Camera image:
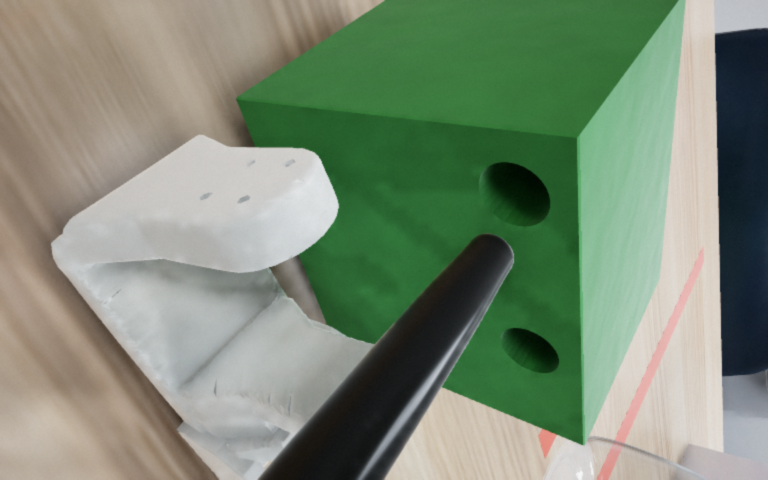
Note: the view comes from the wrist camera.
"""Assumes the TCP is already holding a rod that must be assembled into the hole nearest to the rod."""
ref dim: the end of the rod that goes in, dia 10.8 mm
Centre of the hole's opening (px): [513, 195]
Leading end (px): [497, 245]
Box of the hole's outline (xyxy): [478, 162, 550, 226]
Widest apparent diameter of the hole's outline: 77 px
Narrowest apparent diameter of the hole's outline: 57 px
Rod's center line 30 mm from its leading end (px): [386, 394]
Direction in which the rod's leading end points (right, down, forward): [0.56, -0.60, 0.56]
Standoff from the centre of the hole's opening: 15.0 mm
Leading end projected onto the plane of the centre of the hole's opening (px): [537, 191]
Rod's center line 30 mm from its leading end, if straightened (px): [388, 394]
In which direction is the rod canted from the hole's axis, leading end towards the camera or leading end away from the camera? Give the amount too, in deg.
Towards, 1°
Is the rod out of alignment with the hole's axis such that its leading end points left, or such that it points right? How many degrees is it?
0°
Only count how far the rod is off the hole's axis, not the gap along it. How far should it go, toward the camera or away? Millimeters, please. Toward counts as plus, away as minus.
-4.0 mm
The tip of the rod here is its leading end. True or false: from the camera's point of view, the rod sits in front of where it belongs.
True
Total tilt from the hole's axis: 1°
